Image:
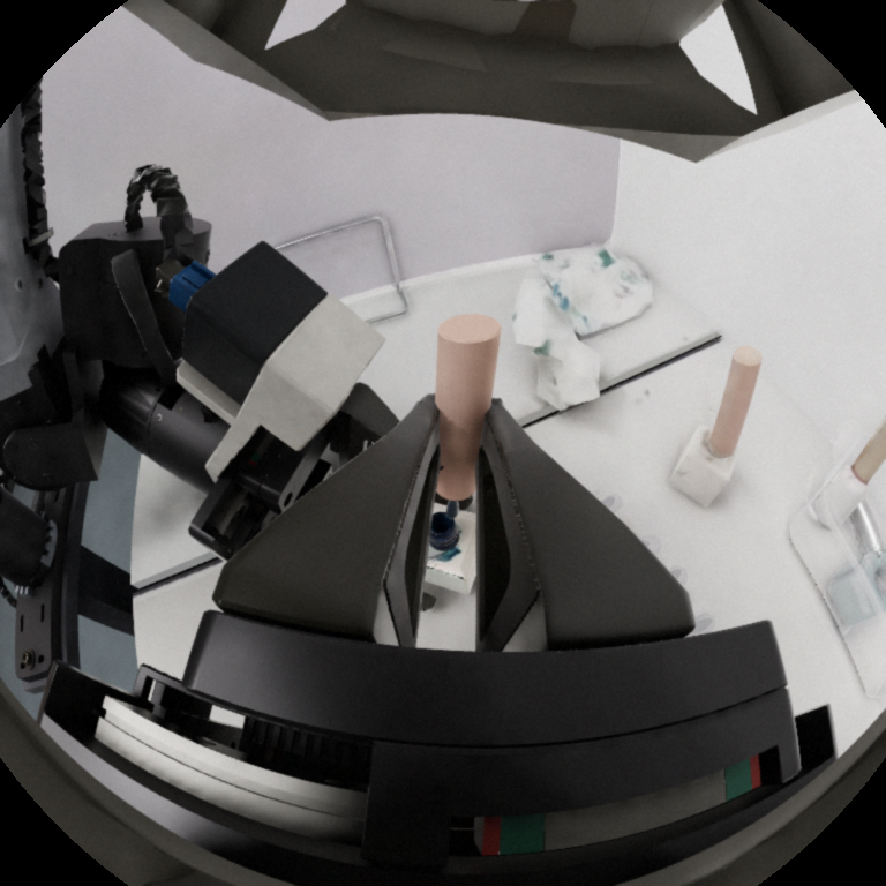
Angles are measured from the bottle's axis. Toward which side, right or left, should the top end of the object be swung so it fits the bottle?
left

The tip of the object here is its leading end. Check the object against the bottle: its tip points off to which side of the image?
Left

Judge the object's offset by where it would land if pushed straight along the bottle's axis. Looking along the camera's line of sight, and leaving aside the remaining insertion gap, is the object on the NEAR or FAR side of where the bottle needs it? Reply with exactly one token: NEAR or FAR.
FAR

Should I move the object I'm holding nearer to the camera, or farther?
I should move it nearer.

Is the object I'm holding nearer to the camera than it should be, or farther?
It's farther than it should be.

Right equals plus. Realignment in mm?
-5.1 mm

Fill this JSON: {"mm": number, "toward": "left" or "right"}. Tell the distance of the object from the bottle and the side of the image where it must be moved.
{"mm": 5.1, "toward": "left"}

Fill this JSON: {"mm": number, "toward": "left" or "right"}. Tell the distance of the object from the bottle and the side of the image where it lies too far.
{"mm": 5.1, "toward": "right"}
